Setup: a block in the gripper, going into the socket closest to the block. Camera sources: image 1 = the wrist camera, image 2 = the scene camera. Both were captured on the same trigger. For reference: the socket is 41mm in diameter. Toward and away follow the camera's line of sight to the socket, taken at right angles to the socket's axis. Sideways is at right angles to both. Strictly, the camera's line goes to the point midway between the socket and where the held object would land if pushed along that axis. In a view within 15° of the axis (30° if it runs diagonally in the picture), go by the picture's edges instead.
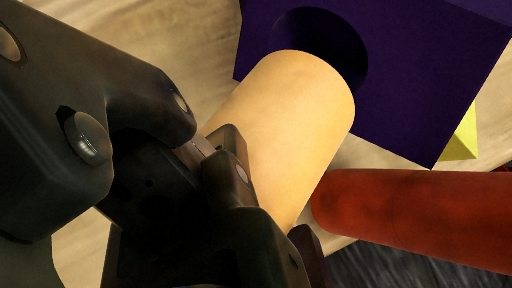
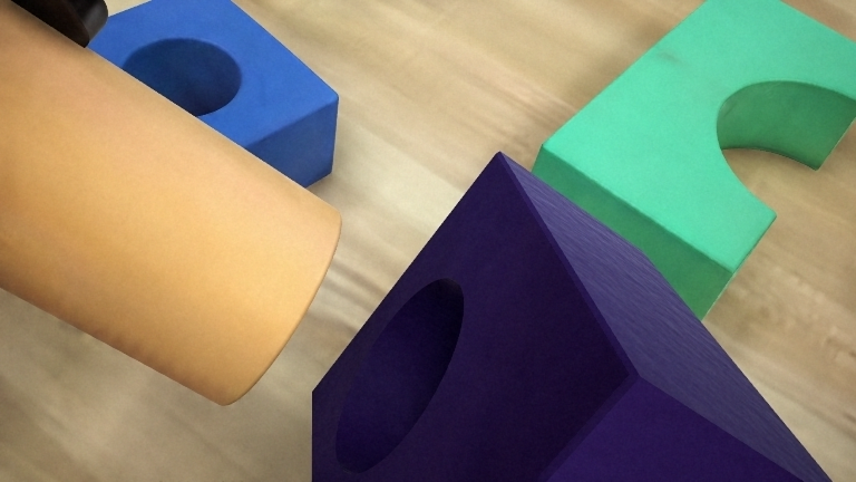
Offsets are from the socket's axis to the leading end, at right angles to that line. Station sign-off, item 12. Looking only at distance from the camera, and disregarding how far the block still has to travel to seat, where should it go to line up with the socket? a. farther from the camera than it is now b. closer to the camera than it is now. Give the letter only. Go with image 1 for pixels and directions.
a
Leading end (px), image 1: [302, 98]
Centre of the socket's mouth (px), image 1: [316, 56]
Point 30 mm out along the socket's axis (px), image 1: [283, 101]
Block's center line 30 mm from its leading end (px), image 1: [262, 152]
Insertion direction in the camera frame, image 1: [0.44, -0.62, 0.65]
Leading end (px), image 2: [280, 306]
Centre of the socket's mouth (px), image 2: [396, 372]
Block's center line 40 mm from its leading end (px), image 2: [68, 183]
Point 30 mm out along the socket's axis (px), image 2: [260, 294]
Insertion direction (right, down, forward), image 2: [0.80, 0.51, 0.32]
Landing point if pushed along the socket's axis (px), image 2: [406, 378]
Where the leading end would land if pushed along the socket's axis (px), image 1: [330, 57]
